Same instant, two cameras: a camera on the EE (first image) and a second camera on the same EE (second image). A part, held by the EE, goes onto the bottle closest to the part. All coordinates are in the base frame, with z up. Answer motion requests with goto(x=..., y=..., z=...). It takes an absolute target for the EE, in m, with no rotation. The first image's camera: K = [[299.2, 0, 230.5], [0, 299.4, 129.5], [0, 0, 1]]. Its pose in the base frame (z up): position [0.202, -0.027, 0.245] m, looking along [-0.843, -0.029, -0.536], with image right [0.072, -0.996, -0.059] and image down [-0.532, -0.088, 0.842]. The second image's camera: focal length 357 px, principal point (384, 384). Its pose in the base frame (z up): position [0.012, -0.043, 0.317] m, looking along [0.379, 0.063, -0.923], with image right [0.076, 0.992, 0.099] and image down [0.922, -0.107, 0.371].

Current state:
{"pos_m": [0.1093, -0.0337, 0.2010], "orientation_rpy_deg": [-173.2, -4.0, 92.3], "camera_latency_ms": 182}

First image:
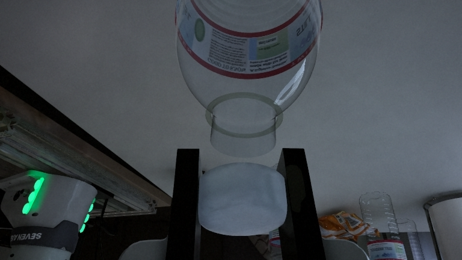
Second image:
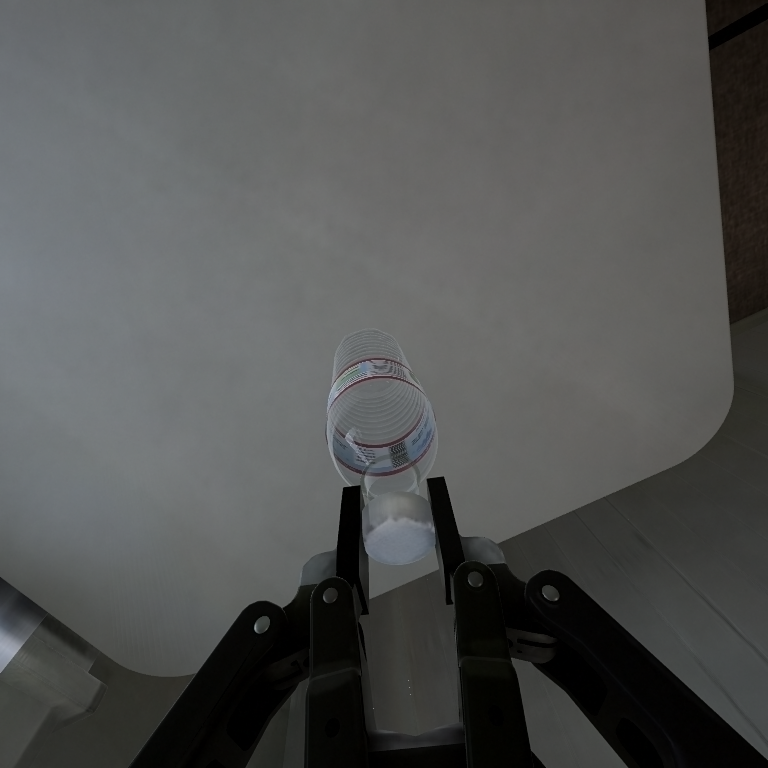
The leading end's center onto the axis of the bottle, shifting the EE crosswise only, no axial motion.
goto(x=0.1113, y=-0.0335, z=0.2010)
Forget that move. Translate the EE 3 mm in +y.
goto(x=0.1093, y=-0.0307, z=0.2010)
